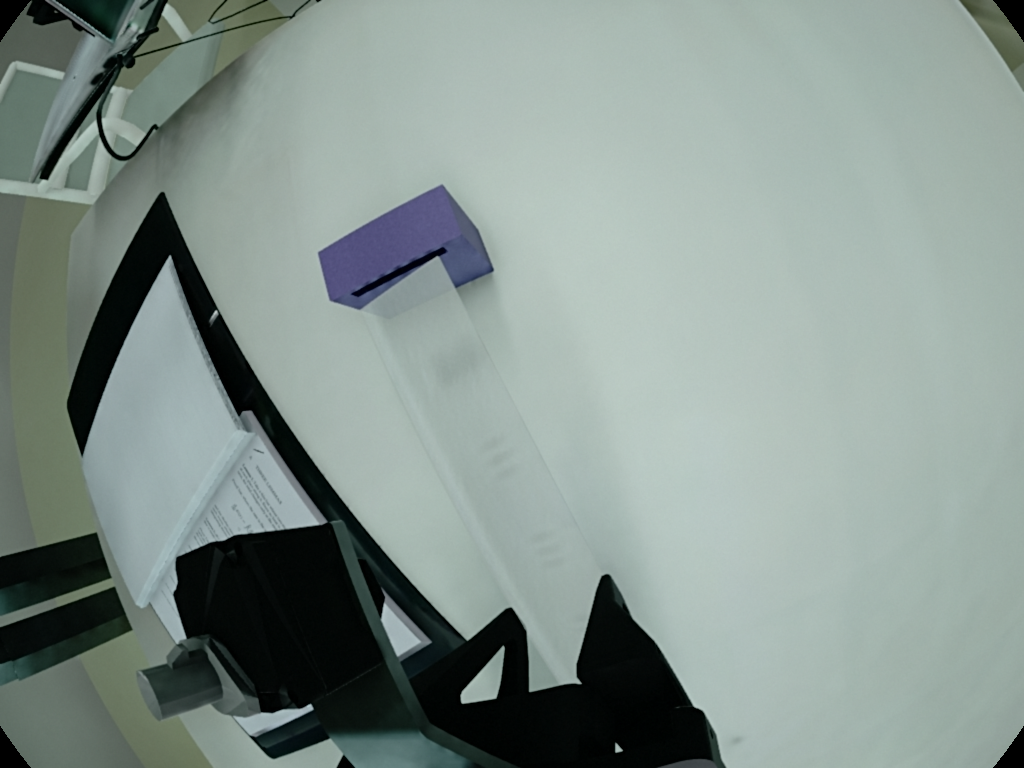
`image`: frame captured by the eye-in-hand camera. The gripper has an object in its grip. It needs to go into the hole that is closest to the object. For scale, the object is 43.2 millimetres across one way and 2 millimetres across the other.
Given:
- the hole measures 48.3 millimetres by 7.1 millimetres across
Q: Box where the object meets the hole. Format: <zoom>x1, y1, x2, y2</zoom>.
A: <zoom>180, 200, 690, 710</zoom>
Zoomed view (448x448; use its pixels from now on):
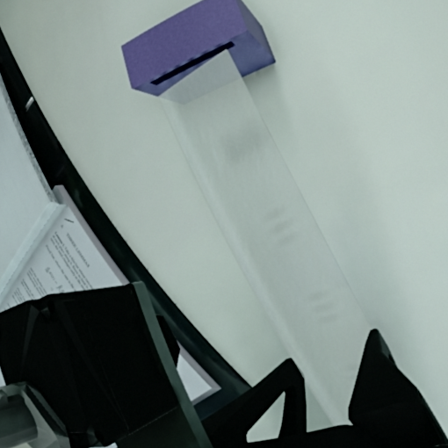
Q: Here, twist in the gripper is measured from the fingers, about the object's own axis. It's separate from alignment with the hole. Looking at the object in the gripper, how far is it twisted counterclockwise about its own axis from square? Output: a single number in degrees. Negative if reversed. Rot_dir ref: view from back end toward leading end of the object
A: 0
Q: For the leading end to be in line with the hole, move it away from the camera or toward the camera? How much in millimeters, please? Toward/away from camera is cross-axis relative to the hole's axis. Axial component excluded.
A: Away, 5.9 mm
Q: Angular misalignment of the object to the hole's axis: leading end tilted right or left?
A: Left
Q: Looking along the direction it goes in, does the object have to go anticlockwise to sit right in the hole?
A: No
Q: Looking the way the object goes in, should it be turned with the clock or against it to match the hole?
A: With it
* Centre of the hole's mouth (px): [191, 63]
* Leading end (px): [191, 74]
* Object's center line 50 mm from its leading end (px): [235, 165]
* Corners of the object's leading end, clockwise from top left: [157, 97], [225, 49], [227, 50], [159, 97]
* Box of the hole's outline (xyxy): [149, 41, 235, 85]
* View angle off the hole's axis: 67 degrees
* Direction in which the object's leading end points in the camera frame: [-0.46, -0.89, 0.07]
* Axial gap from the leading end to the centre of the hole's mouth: 7.7 mm
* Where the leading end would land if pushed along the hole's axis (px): [186, 60]
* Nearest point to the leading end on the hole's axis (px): [195, 77]
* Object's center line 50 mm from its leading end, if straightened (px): [223, 170]
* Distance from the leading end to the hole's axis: 6.2 mm
